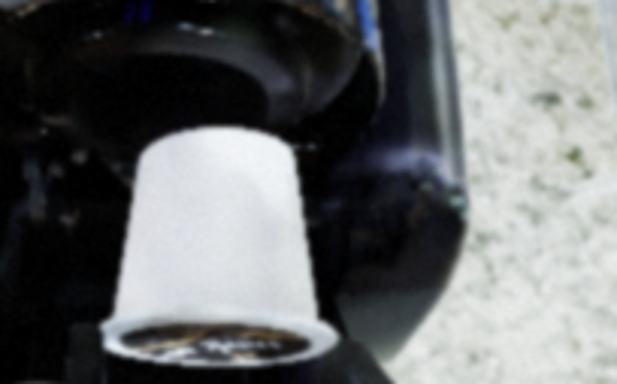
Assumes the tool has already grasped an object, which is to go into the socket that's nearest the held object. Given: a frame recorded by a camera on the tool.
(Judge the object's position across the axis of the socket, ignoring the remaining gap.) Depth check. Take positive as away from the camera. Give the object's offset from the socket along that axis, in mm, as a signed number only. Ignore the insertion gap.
+8.2
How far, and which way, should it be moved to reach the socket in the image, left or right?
12.3 mm left
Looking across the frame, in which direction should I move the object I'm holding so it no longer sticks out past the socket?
To the left.
